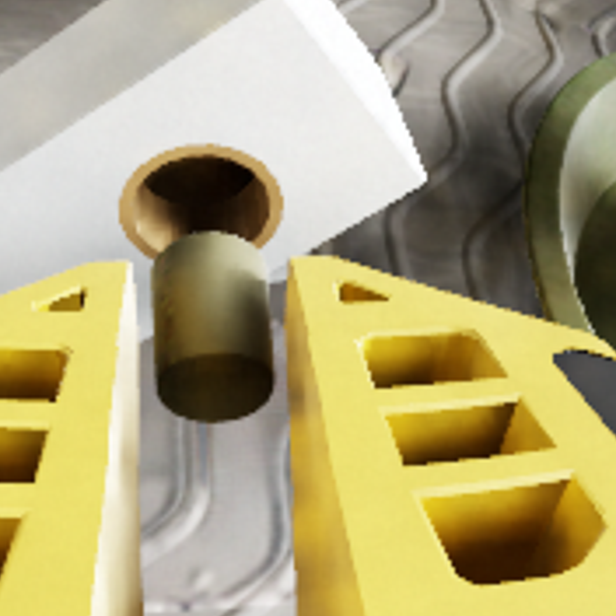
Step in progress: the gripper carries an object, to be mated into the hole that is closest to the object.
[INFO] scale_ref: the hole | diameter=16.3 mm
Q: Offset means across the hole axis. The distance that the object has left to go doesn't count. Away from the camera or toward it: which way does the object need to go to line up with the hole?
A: toward
